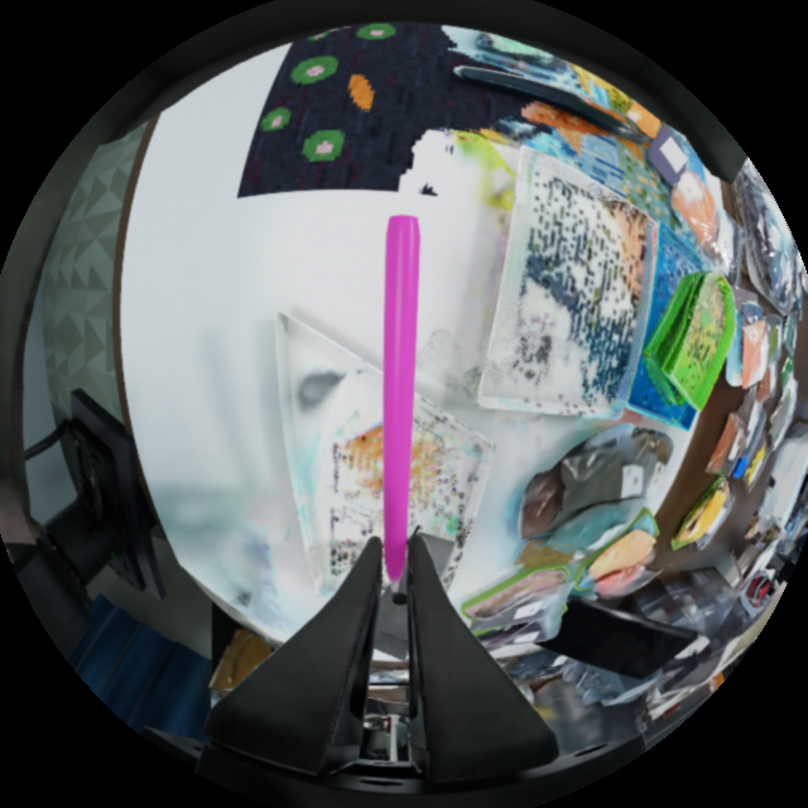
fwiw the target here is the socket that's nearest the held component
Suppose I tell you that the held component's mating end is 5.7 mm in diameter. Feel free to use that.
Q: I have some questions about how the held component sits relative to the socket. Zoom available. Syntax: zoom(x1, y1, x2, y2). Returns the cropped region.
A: zoom(330, 530, 460, 660)
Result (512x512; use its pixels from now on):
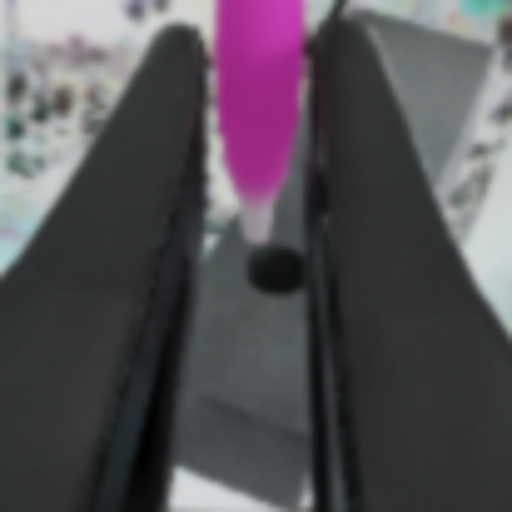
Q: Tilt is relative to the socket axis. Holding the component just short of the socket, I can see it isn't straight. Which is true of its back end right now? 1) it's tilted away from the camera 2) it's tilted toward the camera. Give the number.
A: 2
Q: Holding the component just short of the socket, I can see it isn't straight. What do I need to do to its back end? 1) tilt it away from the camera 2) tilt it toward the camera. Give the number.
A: 1
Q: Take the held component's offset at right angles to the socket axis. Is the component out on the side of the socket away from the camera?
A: No
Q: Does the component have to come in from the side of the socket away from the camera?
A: No
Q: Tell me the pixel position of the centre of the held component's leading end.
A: (255, 232)
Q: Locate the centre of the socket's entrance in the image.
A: (277, 270)
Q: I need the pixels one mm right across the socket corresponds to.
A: 9.4
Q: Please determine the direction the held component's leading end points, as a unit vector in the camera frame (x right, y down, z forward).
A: [-0.03, 0.92, 0.39]
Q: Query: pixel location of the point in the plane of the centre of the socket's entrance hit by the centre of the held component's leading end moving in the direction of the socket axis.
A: (250, 283)
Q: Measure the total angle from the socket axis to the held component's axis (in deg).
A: 7
